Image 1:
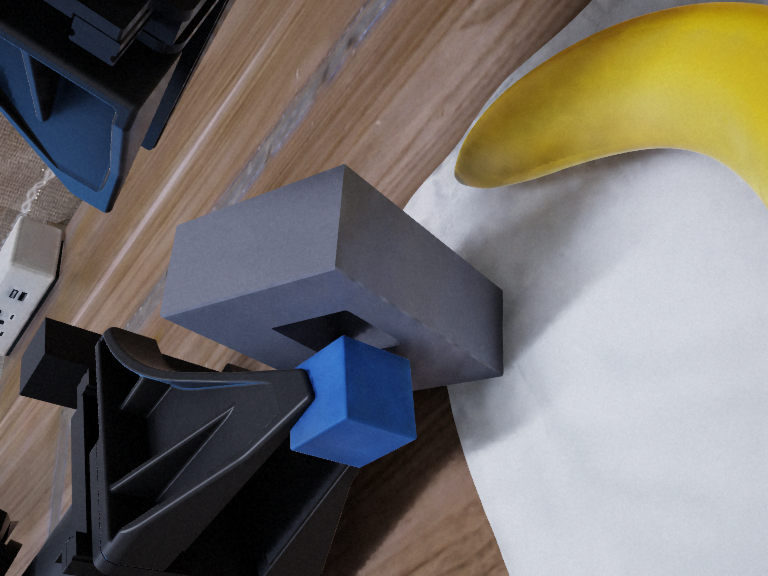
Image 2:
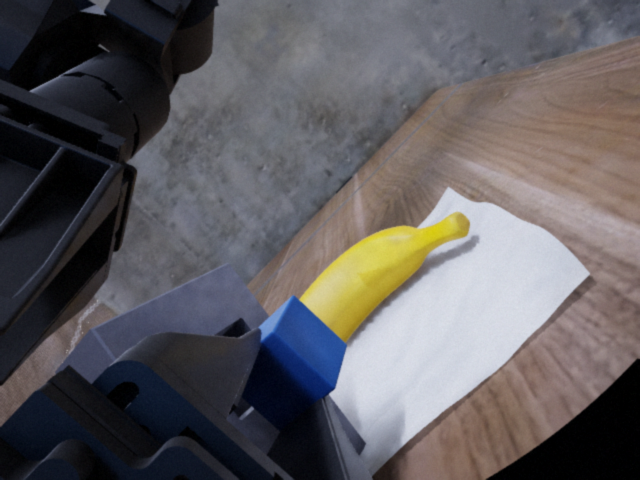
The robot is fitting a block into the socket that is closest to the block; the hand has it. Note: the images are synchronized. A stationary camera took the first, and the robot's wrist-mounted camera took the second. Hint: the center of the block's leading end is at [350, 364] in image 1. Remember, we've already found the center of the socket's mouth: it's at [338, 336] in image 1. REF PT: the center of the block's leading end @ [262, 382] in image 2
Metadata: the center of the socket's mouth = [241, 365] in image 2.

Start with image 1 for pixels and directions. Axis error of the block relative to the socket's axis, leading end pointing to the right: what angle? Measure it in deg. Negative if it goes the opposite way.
-6.2
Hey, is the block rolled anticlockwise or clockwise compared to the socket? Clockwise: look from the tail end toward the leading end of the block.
anticlockwise
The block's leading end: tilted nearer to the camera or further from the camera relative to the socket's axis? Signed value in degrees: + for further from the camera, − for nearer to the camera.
9.4
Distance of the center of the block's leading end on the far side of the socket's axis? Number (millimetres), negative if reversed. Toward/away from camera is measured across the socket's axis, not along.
8
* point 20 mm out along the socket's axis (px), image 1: [332, 402]
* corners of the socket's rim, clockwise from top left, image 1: [270, 328], [346, 310], [404, 344], [330, 358]
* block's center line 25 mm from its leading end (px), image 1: [353, 442]
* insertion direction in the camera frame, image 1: [0.06, -0.90, 0.43]
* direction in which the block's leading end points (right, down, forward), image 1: [-0.06, -0.83, 0.56]
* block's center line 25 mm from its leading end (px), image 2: [312, 339]
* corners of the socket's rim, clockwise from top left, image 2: [189, 350], [241, 317], [287, 378], [240, 421]
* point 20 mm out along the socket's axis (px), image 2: [274, 338]
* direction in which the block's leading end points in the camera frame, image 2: [-0.67, 0.65, 0.37]
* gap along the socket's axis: 5 mm
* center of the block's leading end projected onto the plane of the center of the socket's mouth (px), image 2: [253, 389]
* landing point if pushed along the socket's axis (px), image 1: [351, 347]
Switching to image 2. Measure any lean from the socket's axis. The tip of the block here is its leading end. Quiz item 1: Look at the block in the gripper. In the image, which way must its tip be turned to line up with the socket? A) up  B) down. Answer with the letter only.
A
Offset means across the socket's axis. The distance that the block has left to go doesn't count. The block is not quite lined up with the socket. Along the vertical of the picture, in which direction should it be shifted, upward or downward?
Upward
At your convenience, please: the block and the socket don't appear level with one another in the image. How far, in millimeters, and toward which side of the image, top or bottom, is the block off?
Toward the bottom, 9 mm
